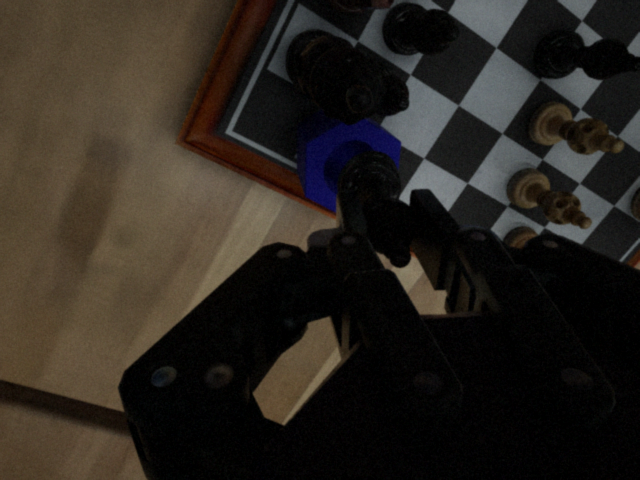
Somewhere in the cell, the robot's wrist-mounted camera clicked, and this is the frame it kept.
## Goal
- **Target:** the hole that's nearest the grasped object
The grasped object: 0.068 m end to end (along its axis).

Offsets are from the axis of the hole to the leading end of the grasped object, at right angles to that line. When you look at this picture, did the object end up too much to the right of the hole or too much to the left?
left
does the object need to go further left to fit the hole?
no
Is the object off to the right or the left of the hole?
It's off to the left.
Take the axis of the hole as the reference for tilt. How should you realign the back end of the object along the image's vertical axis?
Tilt it up
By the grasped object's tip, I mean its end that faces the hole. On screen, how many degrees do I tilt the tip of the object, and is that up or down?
2°, down
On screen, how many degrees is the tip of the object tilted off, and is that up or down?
2°, up
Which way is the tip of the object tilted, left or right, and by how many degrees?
Right, 5 degrees
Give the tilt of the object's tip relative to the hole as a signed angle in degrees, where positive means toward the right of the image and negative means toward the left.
+5°
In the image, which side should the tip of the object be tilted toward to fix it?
Left
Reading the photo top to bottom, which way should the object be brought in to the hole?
Toward the bottom
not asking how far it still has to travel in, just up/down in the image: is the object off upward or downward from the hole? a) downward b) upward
b
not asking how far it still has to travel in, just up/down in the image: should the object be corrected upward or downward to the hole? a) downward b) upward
a
